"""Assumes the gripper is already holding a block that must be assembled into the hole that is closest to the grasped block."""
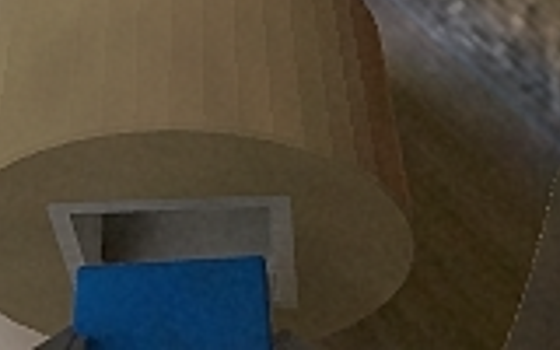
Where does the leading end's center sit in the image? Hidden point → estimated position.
(181, 303)
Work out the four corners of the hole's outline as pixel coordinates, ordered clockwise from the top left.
(68, 213), (270, 206), (279, 300), (97, 305)
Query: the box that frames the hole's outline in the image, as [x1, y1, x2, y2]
[68, 206, 279, 305]
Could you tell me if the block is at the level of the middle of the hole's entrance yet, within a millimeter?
no
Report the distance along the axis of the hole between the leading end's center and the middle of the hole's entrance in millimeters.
7.4 mm
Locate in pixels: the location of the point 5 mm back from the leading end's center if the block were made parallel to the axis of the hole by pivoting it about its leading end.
(181, 343)
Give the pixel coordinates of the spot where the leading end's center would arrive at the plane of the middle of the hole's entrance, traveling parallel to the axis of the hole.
(180, 246)
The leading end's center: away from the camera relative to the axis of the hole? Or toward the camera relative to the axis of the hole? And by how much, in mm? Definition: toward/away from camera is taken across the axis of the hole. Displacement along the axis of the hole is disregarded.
toward, 3.6 mm
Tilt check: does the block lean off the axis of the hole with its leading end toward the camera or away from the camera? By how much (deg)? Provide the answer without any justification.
0°
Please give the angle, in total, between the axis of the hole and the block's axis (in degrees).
1°
